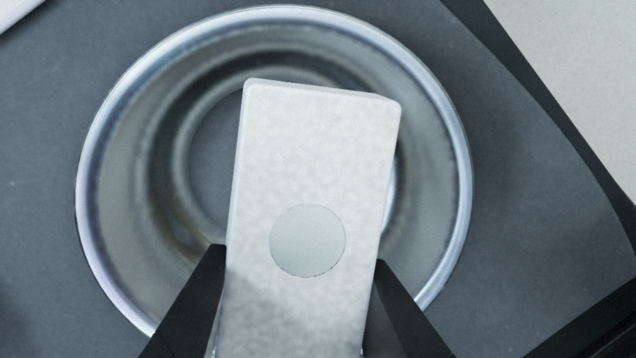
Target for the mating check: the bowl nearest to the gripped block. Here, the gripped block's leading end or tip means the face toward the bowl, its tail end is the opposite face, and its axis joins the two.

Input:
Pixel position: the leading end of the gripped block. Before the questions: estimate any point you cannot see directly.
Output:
(296, 216)

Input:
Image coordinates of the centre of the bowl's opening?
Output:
(282, 211)

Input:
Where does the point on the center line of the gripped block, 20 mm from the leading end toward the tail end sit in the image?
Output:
(305, 240)

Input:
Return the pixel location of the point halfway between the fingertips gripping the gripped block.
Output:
(289, 263)

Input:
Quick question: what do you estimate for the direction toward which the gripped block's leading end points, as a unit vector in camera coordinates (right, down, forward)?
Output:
[-0.14, -0.22, 0.97]

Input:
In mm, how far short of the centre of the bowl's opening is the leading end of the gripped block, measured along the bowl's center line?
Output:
34 mm

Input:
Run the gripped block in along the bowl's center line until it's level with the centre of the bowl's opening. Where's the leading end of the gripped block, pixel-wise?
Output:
(288, 176)

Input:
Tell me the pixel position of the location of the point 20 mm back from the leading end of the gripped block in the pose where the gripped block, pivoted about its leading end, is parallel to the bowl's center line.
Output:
(302, 248)

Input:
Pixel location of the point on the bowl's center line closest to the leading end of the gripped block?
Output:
(288, 257)

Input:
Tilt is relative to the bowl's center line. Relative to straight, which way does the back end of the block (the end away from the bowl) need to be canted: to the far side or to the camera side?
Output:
Far side

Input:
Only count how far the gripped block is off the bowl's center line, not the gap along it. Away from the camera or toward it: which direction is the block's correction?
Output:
Away from the camera.

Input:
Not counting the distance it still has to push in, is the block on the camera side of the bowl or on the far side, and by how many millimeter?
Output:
On the camera side, 12 mm.
